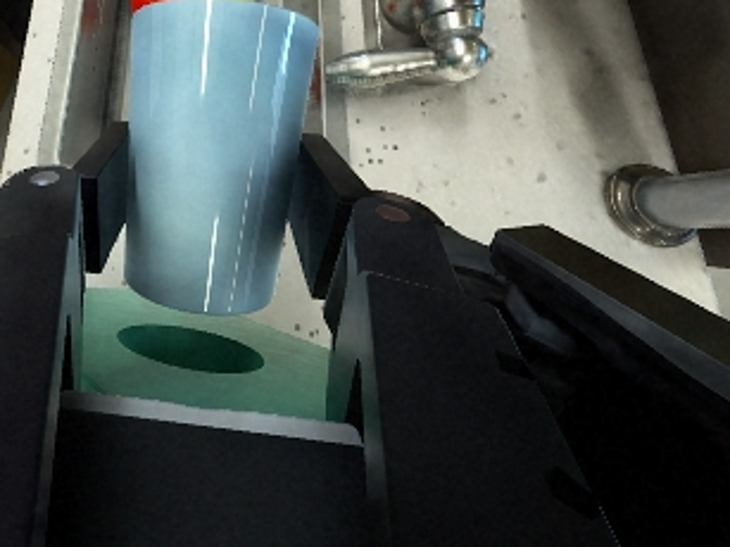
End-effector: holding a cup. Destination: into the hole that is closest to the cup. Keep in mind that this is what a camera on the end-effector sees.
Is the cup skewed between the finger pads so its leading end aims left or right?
left

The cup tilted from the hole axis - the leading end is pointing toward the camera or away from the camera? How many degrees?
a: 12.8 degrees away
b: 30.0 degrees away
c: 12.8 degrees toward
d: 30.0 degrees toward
a

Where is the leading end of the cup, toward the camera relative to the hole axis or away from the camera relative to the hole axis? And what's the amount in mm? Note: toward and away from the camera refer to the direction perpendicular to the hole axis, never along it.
Unclear from this view: probably between 30.0 mm toward and 18.0 mm toward. I'd look again from closer, or from another side.

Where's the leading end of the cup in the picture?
(197, 283)

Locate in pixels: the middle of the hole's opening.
(189, 345)

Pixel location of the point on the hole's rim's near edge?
(186, 369)

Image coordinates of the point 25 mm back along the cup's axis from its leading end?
(207, 185)

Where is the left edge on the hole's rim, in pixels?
(118, 331)

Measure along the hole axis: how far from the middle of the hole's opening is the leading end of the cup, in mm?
19.8 mm

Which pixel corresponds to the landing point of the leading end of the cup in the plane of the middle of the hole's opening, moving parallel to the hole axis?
(187, 371)
